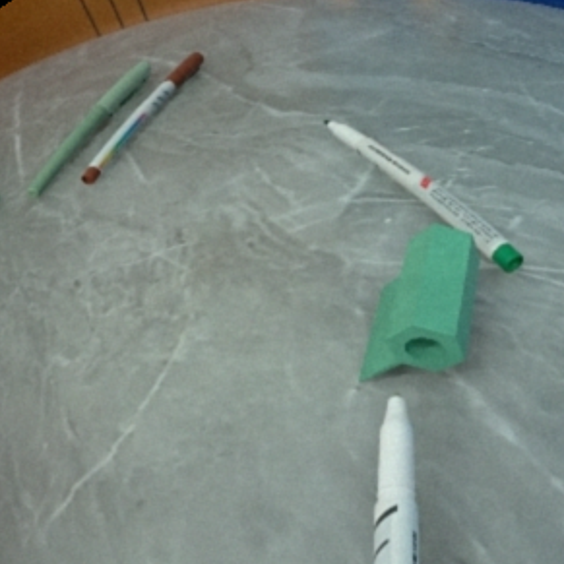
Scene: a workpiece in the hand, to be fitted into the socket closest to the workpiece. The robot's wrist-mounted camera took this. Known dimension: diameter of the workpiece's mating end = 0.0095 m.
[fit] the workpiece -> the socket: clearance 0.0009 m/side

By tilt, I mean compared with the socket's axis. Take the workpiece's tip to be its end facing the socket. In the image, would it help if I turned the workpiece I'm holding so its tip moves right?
Yes
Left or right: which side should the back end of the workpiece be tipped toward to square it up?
Left
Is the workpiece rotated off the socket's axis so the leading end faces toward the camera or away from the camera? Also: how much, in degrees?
Away, 8°
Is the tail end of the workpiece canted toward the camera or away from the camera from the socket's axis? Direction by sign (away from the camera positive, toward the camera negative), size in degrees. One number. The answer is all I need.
-8
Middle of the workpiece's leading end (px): [396, 393]
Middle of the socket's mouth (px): [425, 349]
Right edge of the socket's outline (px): [445, 354]
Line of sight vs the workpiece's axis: 53°
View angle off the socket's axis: 55°
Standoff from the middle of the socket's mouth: 15.7 mm
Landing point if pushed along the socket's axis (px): [406, 345]
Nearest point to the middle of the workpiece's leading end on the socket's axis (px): [416, 397]
